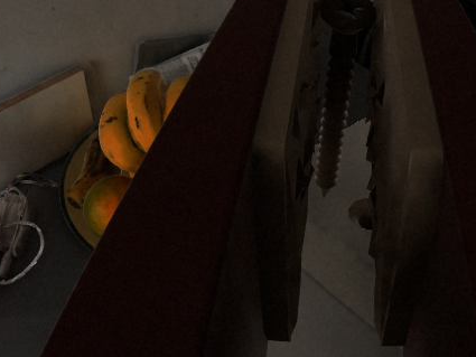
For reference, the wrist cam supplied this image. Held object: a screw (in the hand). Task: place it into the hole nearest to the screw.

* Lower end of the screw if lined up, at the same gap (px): (375, 193)
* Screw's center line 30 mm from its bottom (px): (342, 51)
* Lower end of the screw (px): (323, 198)
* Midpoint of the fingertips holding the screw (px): (346, 28)
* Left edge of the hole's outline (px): (351, 211)
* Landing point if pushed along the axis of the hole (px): (320, 219)
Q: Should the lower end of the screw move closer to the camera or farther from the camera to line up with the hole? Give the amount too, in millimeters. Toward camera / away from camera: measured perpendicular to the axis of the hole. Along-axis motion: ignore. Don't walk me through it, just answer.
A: Farther, 3.0 mm
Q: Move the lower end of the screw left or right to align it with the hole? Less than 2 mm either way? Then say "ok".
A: Right
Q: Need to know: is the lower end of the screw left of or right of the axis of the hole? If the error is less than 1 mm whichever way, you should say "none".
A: Left
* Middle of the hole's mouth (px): (370, 214)
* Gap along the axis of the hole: 5.1 mm
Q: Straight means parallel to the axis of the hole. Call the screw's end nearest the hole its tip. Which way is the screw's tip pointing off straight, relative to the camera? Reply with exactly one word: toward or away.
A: away
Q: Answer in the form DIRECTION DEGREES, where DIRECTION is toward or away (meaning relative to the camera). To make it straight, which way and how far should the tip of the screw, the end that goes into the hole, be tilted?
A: toward 7
